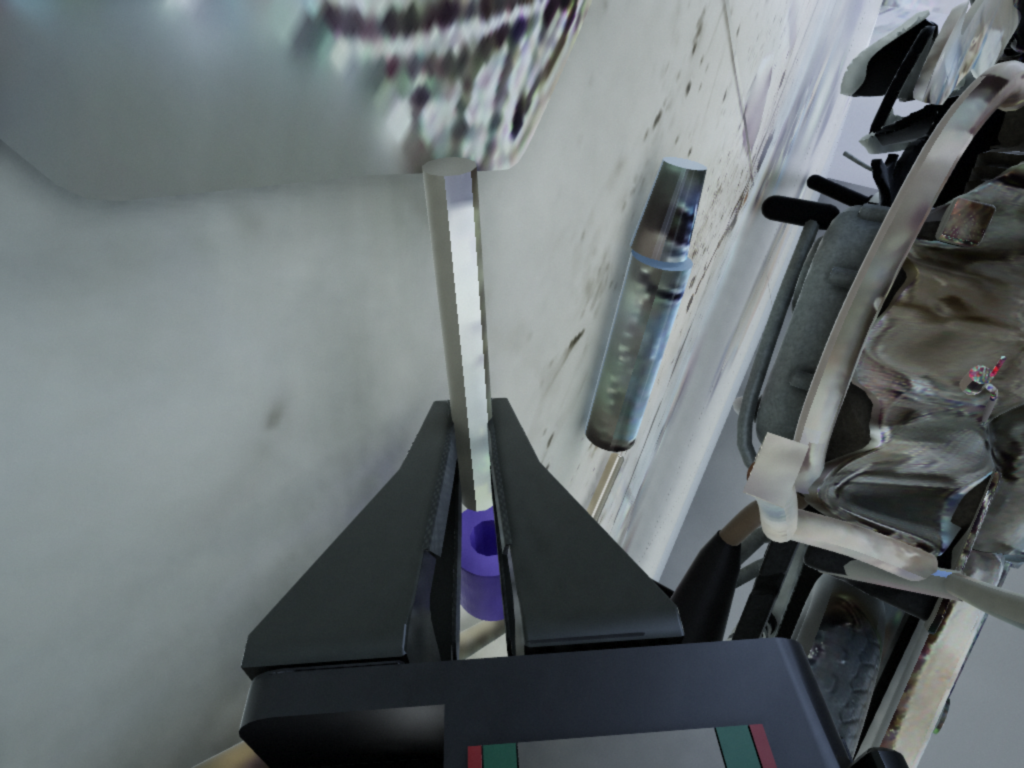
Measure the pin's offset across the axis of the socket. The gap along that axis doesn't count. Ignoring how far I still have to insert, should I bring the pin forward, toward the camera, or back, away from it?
I should bring it forward.
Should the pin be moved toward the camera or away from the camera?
toward the camera
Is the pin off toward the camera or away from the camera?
away from the camera
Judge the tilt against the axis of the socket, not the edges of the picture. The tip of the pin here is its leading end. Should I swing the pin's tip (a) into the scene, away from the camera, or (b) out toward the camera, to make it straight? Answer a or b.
a
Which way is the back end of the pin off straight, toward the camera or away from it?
Away from the camera, by 8°.
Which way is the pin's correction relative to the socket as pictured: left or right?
Right
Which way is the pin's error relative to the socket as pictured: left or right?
Left
